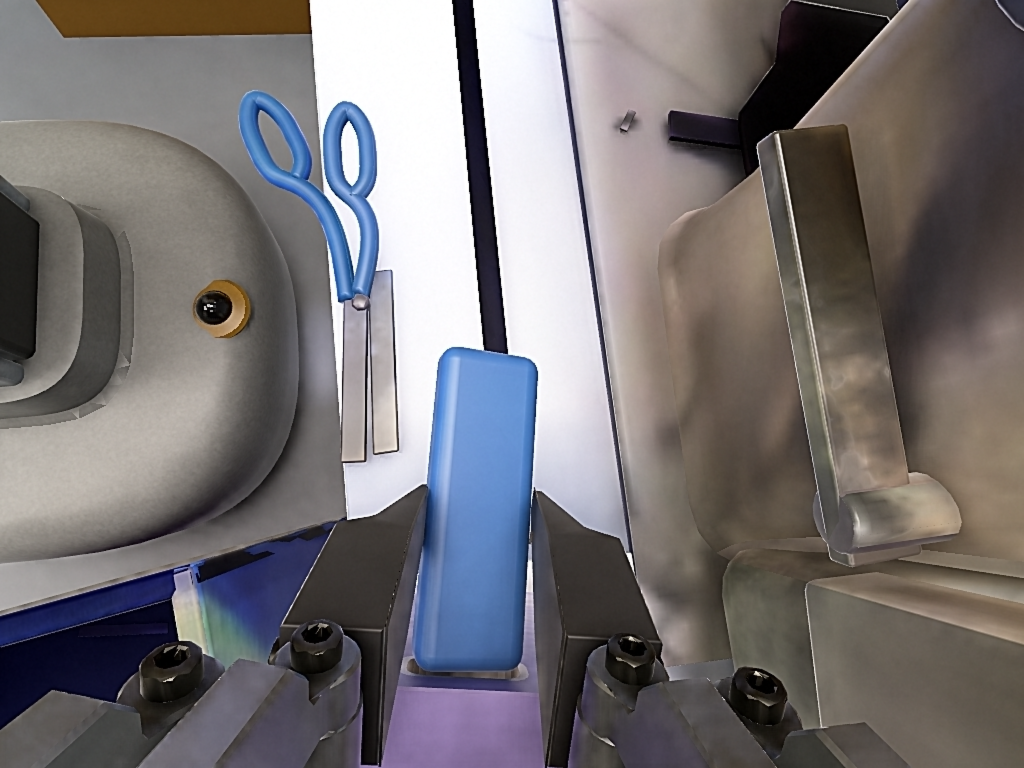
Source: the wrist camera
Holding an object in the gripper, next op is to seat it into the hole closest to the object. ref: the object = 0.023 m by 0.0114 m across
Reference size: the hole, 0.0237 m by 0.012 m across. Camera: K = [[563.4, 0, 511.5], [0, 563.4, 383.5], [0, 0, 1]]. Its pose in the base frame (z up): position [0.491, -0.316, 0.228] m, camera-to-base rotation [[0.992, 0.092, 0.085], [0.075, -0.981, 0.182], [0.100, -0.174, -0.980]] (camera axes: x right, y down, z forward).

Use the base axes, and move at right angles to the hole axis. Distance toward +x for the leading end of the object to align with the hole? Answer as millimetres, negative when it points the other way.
-0.6

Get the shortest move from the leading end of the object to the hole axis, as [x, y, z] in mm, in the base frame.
[-0.6, 0.0, -2.0]

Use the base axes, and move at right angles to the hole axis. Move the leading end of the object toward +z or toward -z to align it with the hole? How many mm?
2.0 mm -z

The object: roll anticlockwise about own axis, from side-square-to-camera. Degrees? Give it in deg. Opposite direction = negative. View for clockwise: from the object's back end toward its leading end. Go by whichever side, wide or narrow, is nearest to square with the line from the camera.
14

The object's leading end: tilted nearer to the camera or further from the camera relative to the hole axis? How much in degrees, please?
1 deg nearer

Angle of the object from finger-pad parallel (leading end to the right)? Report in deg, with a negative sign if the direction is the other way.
0

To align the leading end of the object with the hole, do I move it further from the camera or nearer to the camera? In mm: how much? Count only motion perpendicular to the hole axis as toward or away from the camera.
2.0 mm further

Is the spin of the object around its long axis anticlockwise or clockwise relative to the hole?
anticlockwise

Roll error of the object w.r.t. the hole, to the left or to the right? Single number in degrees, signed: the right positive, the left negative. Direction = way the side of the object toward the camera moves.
12

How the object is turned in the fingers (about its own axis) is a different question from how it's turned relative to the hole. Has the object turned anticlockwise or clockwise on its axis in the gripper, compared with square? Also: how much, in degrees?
13 deg anticlockwise

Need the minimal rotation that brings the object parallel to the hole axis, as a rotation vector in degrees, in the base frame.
[1, 0, 0]

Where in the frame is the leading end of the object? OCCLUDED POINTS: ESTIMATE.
(466, 669)

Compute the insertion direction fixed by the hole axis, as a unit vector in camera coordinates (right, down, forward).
[-0.08, 0.98, -0.18]

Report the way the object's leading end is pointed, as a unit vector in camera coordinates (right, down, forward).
[-0.07, 0.98, -0.20]

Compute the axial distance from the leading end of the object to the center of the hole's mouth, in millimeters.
0.3

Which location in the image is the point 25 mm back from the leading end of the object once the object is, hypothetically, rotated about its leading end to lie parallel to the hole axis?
(476, 545)

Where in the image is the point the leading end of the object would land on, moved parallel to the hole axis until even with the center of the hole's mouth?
(466, 670)
